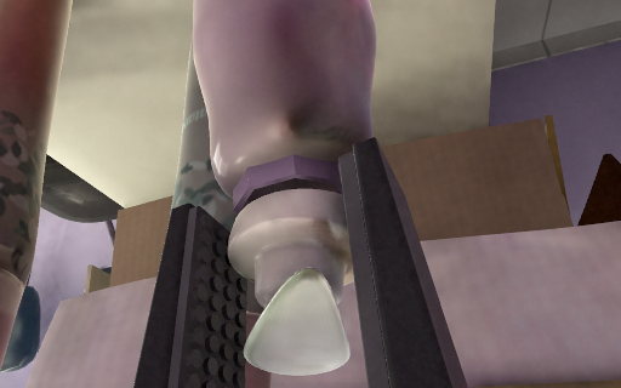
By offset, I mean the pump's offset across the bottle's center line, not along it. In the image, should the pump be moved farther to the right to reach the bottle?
No

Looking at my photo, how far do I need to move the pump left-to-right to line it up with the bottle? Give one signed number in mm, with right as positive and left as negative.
-1.9 mm

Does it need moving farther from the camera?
No.

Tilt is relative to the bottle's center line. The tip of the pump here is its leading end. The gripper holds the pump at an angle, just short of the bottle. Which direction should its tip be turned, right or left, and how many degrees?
Left, 5.2 degrees

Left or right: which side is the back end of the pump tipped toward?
Left

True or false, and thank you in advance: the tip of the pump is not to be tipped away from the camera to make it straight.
True

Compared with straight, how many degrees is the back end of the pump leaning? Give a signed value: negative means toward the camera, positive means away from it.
-9.8°
